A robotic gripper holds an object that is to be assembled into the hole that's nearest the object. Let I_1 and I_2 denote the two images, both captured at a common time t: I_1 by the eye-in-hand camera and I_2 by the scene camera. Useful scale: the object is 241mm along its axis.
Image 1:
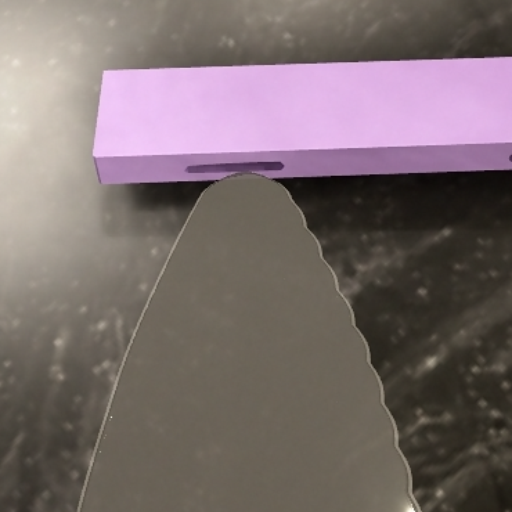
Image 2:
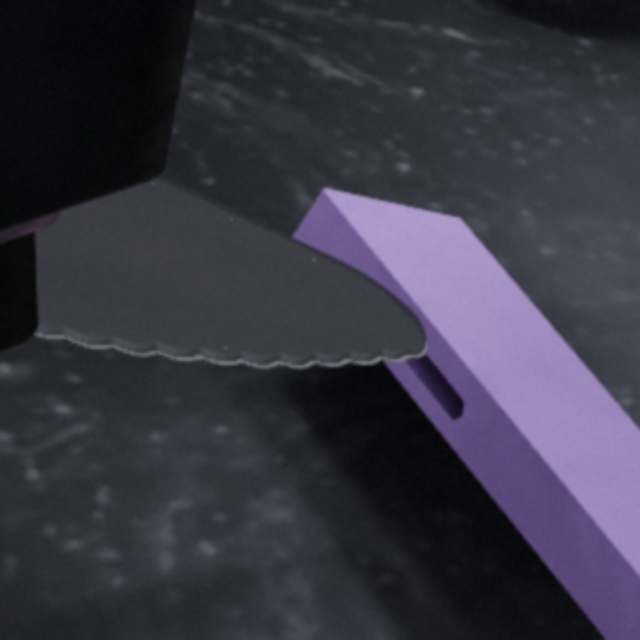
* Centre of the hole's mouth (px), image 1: (234, 167)
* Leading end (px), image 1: (244, 171)
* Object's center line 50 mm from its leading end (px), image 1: (246, 367)
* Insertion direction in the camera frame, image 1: [-0.04, -0.74, 0.67]
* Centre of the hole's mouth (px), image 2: (418, 360)
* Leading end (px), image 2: (417, 317)
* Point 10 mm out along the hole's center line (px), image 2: (369, 351)
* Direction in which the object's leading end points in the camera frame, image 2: [0.68, 0.14, 0.72]
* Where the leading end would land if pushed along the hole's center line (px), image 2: (459, 325)
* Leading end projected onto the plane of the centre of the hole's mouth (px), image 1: (243, 143)

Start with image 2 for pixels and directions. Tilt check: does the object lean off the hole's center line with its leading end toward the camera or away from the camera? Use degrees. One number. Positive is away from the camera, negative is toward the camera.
-1

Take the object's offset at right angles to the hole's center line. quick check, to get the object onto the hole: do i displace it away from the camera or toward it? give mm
away from the camera, 6.6 mm

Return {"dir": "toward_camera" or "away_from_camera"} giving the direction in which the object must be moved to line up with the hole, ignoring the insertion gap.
{"dir": "away_from_camera"}
